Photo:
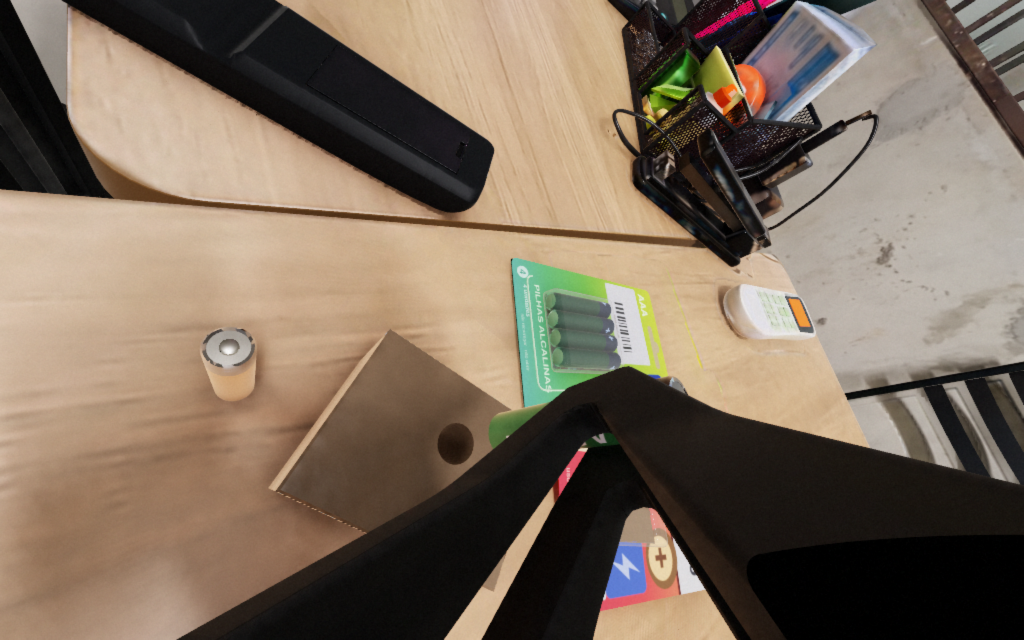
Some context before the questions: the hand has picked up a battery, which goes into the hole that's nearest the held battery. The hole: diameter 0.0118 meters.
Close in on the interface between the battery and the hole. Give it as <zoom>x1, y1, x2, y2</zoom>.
<zoom>390, 370, 540, 520</zoom>
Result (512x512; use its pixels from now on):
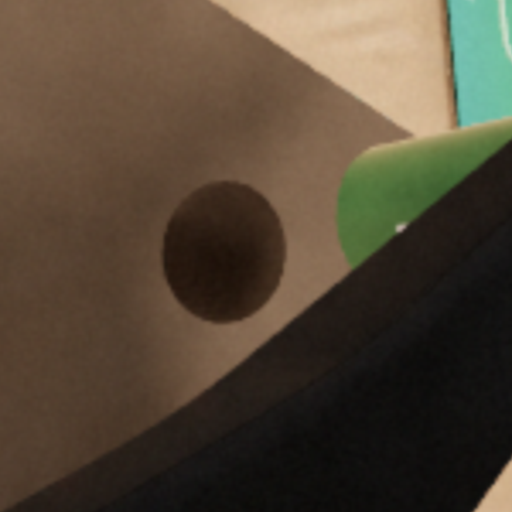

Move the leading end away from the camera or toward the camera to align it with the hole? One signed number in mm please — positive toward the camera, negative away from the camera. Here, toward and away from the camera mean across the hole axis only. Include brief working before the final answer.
Leading end at [384, 220], hole at [225, 250]
Gap along the axis ≈ 26.3 mm
Pushed straight in, it lands at [223, 249]
Its miss has a component of 1.9 px toward the camera
Scale that way ≈ 10.5 px/mm
Offset = 1.9 / 10.5 = 0.2 mm
Answer: -0.2

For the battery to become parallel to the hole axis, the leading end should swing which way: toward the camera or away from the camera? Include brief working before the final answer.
If it were straight, the battery would be seen about 33° from end-on
It's seen about 45° from end-on
Its rear end leans 45 - 33 = 12° away from the camera, so its leading end points toward the camera
Answer: away

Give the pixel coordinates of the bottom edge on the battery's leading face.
[395, 296]

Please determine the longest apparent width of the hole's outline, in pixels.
142 px

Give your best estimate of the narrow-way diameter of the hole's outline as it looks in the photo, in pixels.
123 px

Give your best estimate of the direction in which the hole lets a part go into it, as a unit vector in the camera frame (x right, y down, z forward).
[-0.55, 0.34, 0.76]

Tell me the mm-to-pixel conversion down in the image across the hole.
12.0

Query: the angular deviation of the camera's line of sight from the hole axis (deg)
26°

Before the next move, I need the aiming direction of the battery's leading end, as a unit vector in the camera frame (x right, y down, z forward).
[-0.72, 0.31, 0.62]

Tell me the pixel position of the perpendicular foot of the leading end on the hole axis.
[386, 222]

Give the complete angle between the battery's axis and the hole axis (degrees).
12°
